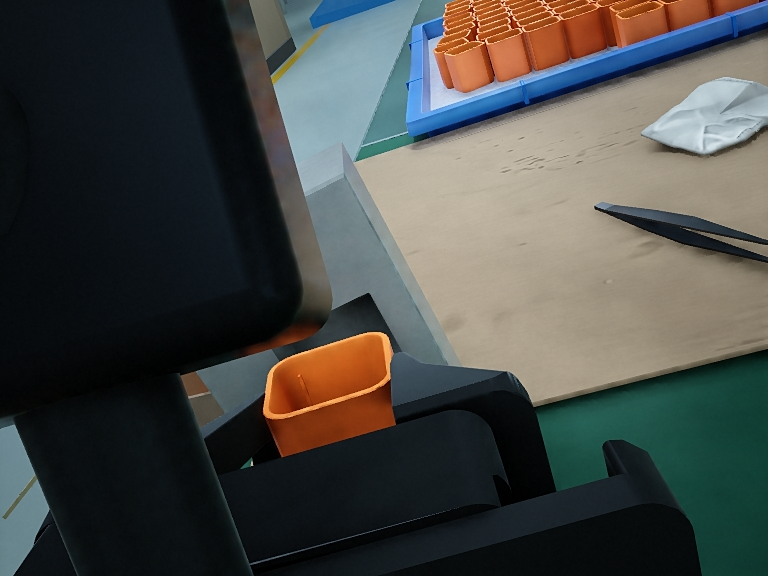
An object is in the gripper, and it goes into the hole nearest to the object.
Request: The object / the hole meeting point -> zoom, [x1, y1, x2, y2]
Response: [200, 170, 510, 480]
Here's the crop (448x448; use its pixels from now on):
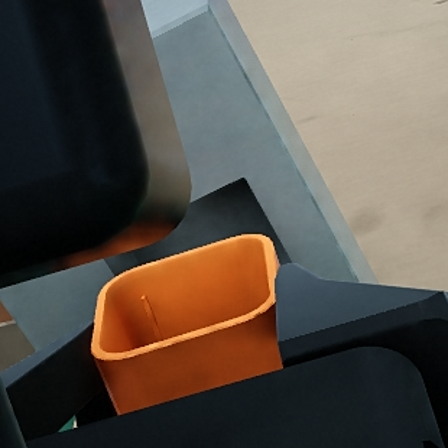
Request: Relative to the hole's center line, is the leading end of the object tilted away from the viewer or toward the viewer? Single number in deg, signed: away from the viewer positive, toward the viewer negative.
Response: 4.2
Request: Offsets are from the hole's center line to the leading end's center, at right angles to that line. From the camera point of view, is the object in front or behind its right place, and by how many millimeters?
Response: In front, 2.1 mm
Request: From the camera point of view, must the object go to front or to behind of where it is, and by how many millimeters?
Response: To behind, 2.1 mm
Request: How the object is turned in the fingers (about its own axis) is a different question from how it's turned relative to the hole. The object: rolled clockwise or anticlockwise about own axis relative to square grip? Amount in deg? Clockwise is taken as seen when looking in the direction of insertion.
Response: anticlockwise, 0.5°
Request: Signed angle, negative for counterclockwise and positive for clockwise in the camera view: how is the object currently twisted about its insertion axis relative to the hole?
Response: 9.7°
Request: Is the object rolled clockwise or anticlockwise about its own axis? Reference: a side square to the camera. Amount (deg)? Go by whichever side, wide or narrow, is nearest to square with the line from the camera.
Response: anticlockwise, 15.8°
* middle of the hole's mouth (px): [212, 283]
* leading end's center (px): [214, 333]
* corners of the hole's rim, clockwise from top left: [96, 248], [244, 176], [324, 316], [183, 382]
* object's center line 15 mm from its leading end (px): [216, 374]
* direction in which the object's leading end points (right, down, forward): [-0.06, -0.34, 0.94]
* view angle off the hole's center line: 29.7°
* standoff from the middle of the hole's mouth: 22.1 mm
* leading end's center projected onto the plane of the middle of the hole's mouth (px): [211, 274]
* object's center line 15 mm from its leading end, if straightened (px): [216, 379]
